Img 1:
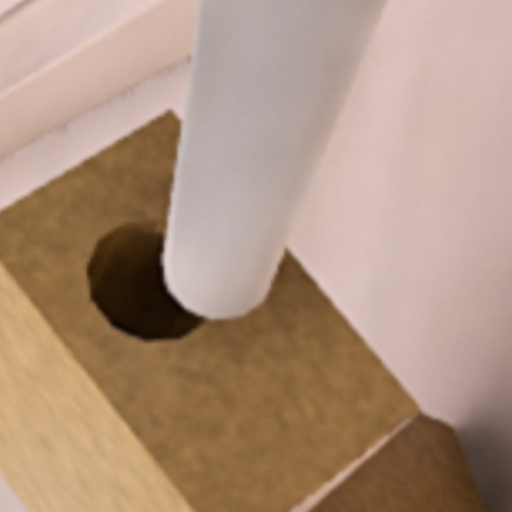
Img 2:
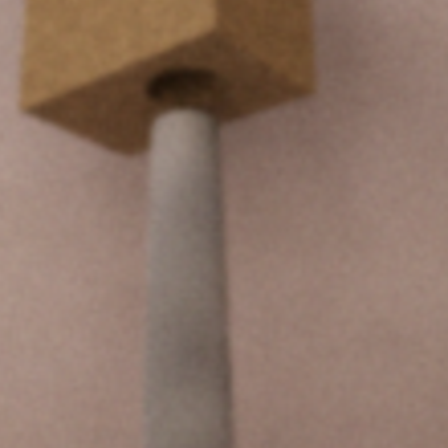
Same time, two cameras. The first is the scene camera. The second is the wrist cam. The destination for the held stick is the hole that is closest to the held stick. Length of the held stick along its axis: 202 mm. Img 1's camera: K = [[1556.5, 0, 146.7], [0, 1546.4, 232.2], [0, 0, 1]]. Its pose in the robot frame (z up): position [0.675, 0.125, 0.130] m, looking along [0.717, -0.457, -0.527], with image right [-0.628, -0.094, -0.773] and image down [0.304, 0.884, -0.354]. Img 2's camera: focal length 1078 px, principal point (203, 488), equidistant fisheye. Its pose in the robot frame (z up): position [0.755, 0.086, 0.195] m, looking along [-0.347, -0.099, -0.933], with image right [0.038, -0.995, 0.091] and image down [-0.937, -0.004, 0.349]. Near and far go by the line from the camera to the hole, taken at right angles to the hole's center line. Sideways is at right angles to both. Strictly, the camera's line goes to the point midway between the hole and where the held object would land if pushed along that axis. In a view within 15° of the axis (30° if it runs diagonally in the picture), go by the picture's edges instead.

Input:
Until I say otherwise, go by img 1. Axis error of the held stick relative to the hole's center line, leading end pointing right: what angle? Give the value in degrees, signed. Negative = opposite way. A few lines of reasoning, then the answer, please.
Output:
Leading end at (218, 268)
20 mm back along its center line: (256, 128)
If it were straight, that would be at (302, 133)
The difference has a component of 42.0 px left
At about 16.63 px/mm, that's 42.0 / 16.63 = 2.5 mm
Its rear end leans asin(2.5 / 20) = 7° that way, so its leading end points right
=> +7
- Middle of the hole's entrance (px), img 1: (152, 279)
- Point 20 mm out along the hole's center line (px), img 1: (222, 149)
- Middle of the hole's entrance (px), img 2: (187, 88)
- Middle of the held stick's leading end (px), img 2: (186, 128)
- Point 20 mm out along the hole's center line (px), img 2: (187, 249)
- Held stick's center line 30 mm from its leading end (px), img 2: (188, 364)
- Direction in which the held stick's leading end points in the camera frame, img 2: [-0.01, -0.97, 0.25]
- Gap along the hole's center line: 3.3 mm
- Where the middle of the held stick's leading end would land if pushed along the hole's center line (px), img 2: (186, 103)
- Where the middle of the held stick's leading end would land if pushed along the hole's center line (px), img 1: (206, 287)

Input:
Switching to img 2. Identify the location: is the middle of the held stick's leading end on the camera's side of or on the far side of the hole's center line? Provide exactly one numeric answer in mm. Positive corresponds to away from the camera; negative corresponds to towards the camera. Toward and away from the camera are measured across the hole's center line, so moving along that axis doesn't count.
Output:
+4.1

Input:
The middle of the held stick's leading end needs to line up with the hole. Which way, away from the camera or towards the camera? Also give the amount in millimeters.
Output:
Towards, 4.1 mm
